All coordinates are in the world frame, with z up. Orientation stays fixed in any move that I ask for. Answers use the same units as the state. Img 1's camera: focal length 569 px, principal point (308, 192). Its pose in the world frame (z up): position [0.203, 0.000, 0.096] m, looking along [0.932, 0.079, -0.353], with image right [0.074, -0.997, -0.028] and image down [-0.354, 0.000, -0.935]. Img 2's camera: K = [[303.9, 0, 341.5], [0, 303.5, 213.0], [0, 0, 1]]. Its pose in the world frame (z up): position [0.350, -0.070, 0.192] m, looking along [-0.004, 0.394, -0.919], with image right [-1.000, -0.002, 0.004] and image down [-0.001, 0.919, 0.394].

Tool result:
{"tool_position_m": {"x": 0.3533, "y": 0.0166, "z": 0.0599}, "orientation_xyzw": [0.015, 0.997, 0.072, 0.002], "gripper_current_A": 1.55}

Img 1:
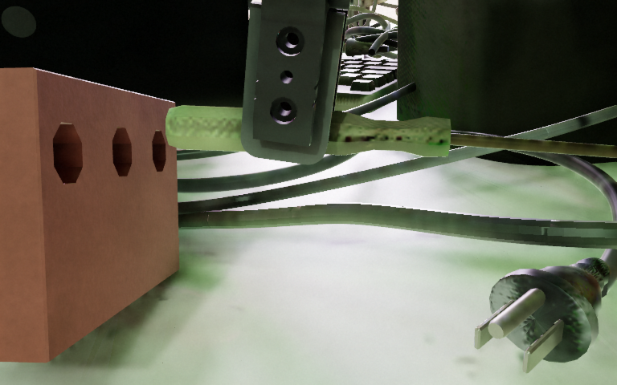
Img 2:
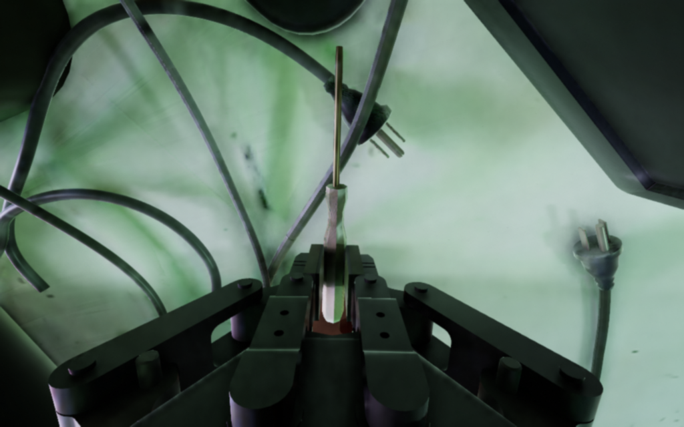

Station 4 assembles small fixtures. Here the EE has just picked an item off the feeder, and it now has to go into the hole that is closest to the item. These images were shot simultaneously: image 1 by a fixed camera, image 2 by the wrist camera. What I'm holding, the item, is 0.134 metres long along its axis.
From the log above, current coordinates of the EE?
{"x": 0.3533, "y": 0.0166, "z": 0.0599}
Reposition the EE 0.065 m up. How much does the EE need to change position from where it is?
{"x": 0.0000, "y": 0.0000, "z": 0.0650}
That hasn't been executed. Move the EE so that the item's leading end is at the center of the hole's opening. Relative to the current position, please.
{"x": -0.0090, "y": 0.0111, "z": -0.0043}
